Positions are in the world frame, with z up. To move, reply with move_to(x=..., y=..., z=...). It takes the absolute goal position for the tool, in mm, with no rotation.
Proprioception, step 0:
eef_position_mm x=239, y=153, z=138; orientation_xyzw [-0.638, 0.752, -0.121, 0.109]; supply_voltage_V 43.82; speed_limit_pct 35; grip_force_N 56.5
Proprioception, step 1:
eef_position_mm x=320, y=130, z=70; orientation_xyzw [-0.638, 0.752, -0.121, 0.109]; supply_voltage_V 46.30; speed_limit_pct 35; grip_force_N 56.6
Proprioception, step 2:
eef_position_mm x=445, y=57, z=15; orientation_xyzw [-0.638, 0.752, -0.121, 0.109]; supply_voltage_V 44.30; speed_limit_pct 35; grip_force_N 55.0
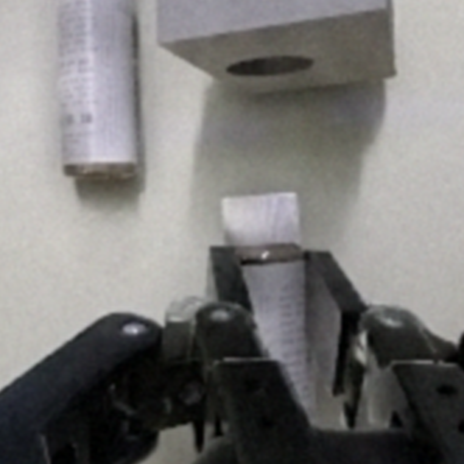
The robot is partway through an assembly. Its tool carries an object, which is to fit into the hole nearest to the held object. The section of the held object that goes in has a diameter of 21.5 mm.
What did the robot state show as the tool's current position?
x=445, y=57, z=15
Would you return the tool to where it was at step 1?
move_to(x=320, y=130, z=70)
